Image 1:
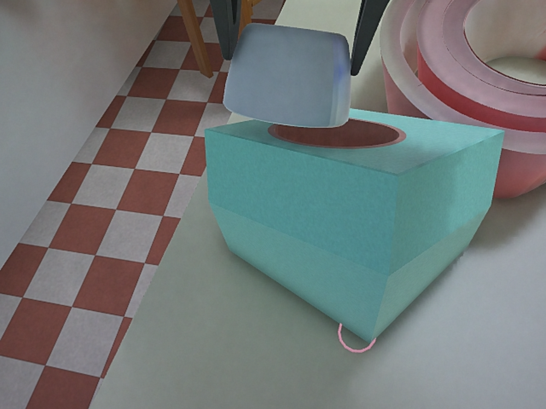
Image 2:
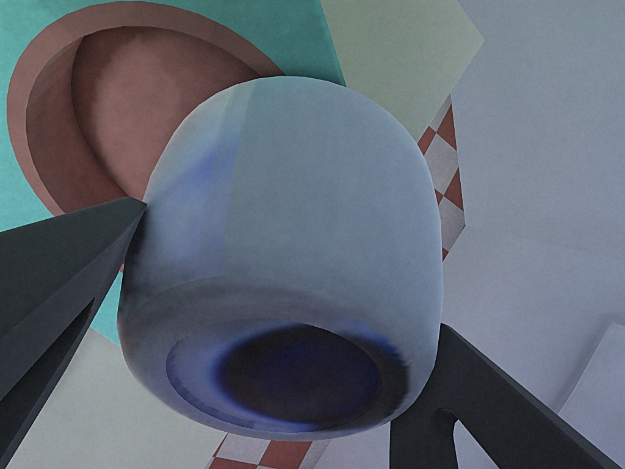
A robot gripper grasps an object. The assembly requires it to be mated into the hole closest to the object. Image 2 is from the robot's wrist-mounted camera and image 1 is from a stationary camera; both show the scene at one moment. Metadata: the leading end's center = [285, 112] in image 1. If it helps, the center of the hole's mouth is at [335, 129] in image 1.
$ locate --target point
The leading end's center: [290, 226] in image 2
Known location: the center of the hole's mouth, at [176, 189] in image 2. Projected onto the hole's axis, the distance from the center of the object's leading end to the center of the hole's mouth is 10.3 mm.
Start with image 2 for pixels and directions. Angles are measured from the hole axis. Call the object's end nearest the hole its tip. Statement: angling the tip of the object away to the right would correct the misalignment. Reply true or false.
false
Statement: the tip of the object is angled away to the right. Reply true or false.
true
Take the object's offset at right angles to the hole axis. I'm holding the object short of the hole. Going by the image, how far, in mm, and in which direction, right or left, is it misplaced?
27.0 mm, right
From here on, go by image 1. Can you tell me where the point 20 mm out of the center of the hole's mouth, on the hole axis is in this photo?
[337, 90]
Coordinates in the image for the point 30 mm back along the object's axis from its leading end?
[294, 48]
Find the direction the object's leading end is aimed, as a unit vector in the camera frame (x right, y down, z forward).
[-0.12, 0.93, 0.36]
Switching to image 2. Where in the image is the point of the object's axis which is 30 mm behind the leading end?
[274, 340]
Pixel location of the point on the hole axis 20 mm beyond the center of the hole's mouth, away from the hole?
[157, 250]
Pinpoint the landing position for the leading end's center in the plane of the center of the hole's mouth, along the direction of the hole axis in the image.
[289, 199]
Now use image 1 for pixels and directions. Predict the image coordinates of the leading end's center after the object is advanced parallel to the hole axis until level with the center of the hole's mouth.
[285, 133]
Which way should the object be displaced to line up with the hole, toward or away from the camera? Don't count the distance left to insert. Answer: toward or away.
away
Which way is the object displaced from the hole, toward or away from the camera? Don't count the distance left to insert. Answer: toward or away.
toward
